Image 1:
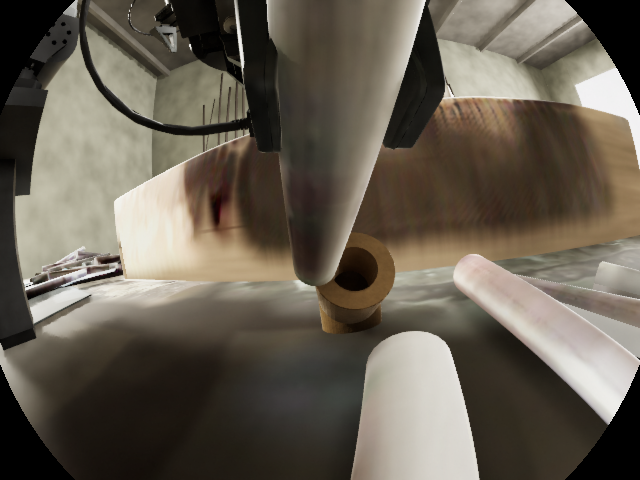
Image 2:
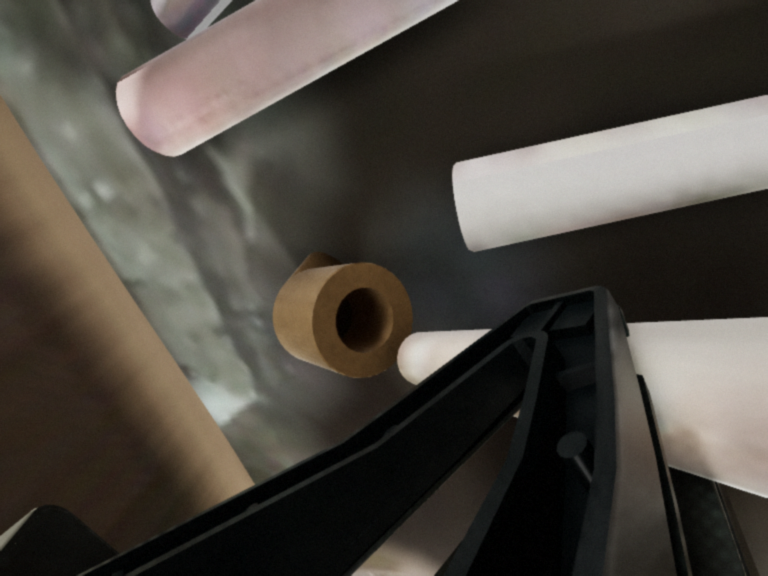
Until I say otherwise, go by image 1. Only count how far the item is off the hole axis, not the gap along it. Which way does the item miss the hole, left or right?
left
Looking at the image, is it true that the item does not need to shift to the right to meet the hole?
No
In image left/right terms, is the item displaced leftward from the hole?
Yes
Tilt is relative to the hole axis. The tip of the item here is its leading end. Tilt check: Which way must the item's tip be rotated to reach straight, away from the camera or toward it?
The tip must be rotated 3.7° away from the camera.
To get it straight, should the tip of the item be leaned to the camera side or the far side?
Lean it 3.7° to the far side.
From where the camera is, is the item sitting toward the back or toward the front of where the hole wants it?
front
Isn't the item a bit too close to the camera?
Yes
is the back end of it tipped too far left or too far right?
right
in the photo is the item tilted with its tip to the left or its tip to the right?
left
